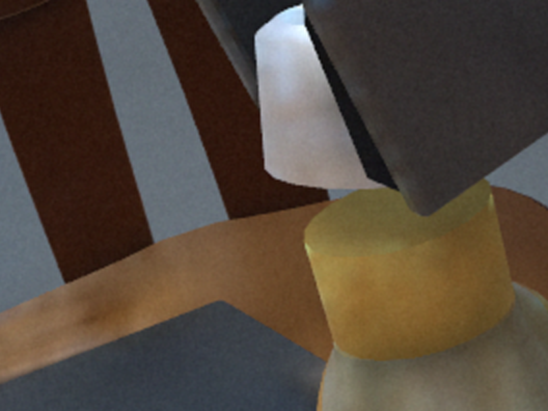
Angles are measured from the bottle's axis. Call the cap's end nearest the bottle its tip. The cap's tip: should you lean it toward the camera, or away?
away
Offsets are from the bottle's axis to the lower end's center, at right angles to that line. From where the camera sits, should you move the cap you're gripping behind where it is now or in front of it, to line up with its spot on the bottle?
In front
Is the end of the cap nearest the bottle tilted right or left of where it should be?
left
